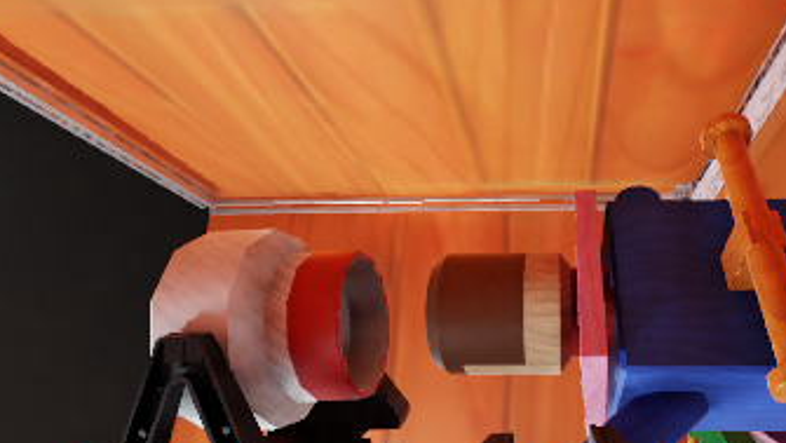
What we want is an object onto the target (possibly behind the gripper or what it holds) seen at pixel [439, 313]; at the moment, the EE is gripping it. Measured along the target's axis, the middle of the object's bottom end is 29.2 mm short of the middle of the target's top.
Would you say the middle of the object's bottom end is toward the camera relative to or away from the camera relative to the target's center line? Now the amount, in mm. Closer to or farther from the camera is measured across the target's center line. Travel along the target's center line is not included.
Unclear from this view: somewhere between 9.0 mm toward and 6.0 mm away. I'd look again from closer, or from another side.
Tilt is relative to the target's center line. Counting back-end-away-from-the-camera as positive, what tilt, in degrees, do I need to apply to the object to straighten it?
2 degrees
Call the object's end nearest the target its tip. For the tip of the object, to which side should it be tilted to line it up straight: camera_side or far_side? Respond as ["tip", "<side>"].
["tip", "camera_side"]
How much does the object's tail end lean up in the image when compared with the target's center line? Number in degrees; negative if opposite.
-3
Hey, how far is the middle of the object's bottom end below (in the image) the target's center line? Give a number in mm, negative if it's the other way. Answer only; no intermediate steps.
+3.9
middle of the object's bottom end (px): (366, 323)
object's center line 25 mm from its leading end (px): (302, 327)
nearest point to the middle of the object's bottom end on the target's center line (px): (363, 313)
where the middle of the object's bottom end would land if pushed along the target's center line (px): (440, 323)
